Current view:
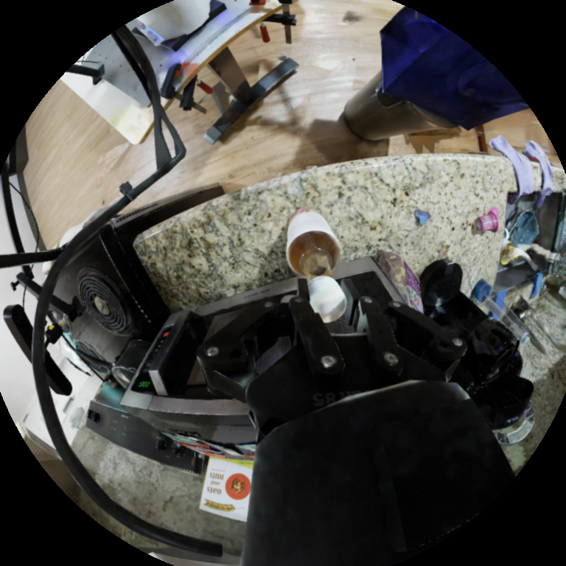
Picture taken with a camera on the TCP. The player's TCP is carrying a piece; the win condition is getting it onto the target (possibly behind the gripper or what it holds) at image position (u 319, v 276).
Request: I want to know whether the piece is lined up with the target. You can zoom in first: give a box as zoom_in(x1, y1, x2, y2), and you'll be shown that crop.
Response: zoom_in(270, 240, 370, 340)
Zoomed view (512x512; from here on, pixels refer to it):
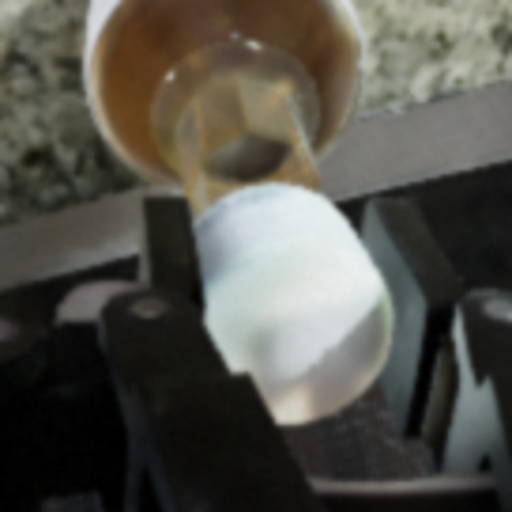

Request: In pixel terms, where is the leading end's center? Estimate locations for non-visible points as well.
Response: [269, 271]

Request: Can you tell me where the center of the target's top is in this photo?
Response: [252, 187]

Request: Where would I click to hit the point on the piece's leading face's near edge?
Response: [249, 186]

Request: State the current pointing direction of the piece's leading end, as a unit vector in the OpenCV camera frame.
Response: [0.04, -0.38, 0.92]

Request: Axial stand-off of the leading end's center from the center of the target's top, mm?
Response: 27 mm

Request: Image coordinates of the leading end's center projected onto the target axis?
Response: [271, 271]

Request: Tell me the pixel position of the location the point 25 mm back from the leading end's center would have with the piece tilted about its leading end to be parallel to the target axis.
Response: [290, 370]

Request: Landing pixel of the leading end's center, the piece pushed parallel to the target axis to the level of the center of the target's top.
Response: [250, 188]

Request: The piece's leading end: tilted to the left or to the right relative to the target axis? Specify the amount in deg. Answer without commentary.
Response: Left, 2°

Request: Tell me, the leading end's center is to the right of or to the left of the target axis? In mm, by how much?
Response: 0 mm

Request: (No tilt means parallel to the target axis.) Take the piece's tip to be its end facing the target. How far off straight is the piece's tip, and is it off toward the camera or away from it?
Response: 8°, away from the camera

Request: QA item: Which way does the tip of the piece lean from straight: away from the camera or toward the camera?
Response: The tip leans 8° away from the camera.
